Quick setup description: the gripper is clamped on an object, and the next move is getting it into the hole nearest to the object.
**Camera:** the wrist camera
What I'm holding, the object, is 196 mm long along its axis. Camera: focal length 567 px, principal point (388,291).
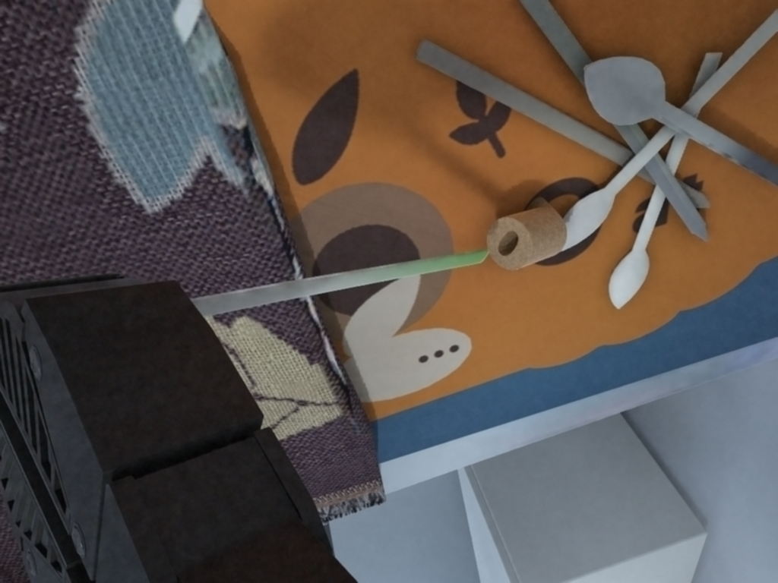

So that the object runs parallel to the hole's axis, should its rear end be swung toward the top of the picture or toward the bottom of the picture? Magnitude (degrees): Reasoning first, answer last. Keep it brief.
Leading end at (484,256)
50 mm back along its center line: (415,269)
If it were straight, that would be at (408,280)
The difference has a component of 9.1 px toward the top of the picture
At about 2.48 px/mm, that's 9.1 / 2.48 = 3.7 mm
Its rear end leans asin(3.7 / 50) = 4° that way, so its leading end points toward the bottom of the picture
Answer: 4° down
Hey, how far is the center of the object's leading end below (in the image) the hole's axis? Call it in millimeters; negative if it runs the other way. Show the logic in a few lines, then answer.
Leading end at (484,256), hole at (508,243)
Gap along the axis ≈ 17.5 mm
Pushed straight in, it lands at (506,248)
Its miss has a component of 4.3 px toward the bottom of the picture
Scale that way ≈ 2.08 px/mm
Offset = 4.3 / 2.08 = 2.1 mm
Answer: 2.1
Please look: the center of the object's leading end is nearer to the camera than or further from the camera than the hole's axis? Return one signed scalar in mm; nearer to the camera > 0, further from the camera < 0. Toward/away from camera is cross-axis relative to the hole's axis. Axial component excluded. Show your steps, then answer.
Leading end at (484,256), hole at (508,243)
Gap along the axis ≈ 17.5 mm
Pushed straight in, it lands at (506,248)
Its miss has a component of 3.4 px further from the camera
Scale that way ≈ 1.7 px/mm
Offset = 3.4 / 1.7 = 2.0 mm
Answer: -2.0
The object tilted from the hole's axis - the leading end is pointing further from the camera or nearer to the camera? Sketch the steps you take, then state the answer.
If it were straight, the object would be seen about 40° from end-on
It's seen about 33° from end-on
Its rear end leans 40 - 33 = 7° nearer to the camera, so its leading end points further from the camera
Answer: Further
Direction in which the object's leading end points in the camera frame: [0.67, -0.15, 0.73]
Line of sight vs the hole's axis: 37°
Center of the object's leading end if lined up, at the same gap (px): (485,250)
